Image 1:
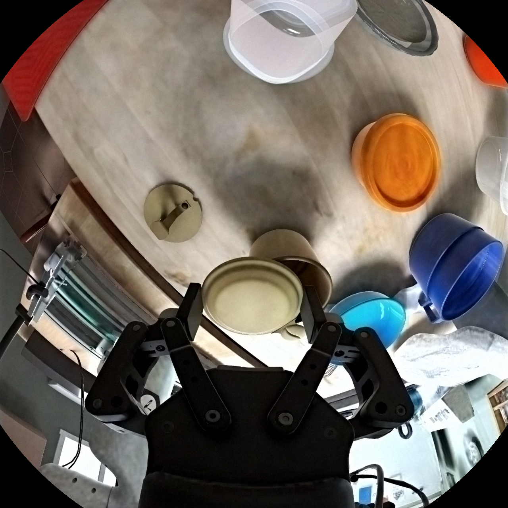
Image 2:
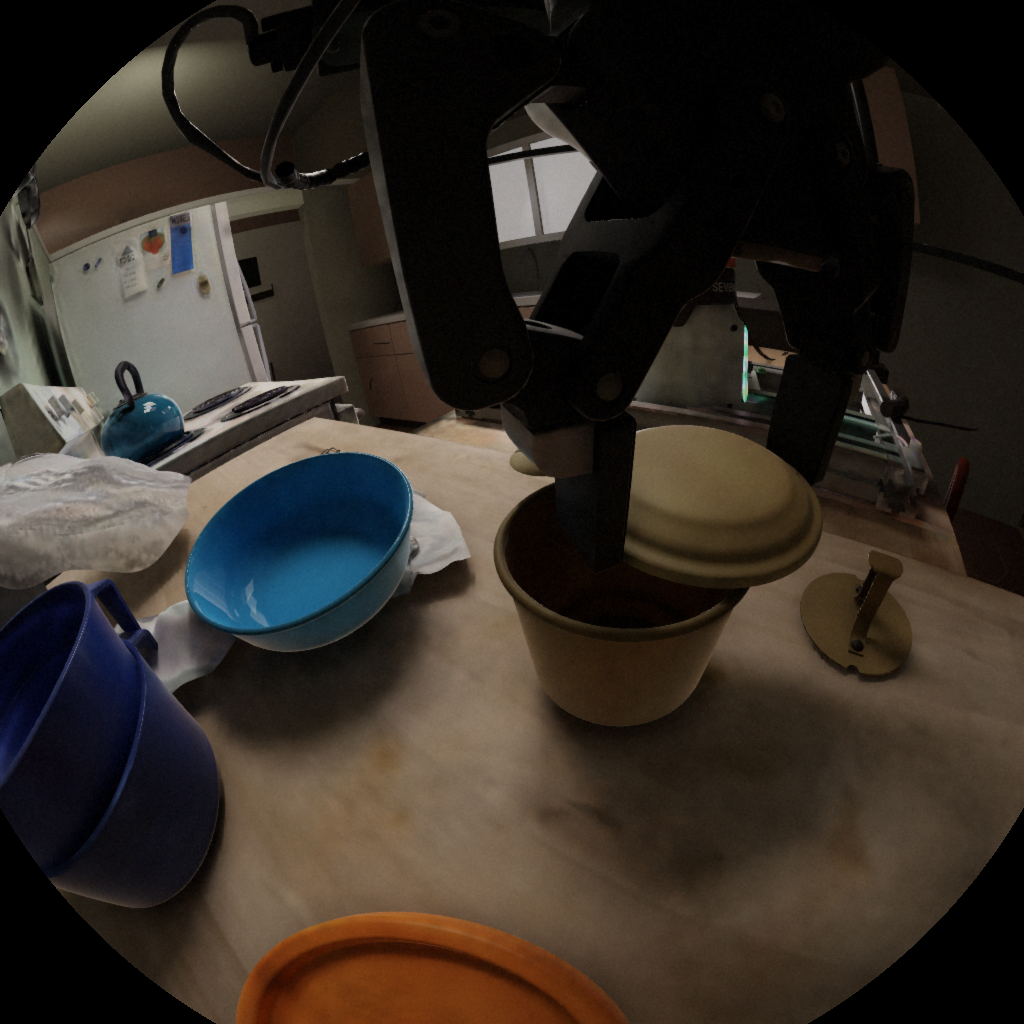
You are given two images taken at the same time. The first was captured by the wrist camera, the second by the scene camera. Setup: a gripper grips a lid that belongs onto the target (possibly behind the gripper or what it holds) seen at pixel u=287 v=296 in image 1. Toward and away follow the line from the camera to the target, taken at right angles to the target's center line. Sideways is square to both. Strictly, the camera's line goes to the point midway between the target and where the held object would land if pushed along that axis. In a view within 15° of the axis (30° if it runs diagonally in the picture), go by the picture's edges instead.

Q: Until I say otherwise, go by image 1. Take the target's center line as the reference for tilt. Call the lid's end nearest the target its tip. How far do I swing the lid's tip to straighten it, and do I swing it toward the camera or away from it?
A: 4°, toward the camera
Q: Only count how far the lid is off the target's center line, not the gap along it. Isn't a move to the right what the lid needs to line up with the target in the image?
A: Yes
